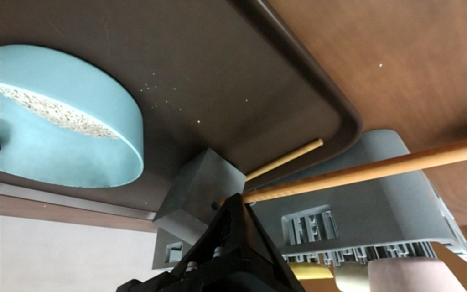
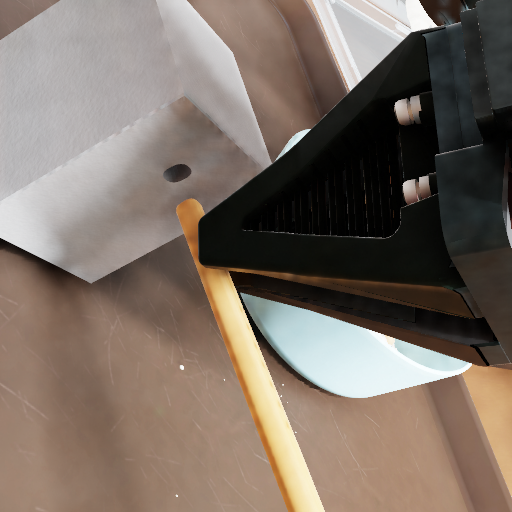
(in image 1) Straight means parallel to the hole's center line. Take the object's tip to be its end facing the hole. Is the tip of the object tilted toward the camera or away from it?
away
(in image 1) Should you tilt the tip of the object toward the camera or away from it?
toward
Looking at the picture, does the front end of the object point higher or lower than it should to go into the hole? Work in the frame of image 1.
higher
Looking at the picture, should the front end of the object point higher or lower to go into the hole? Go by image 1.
lower
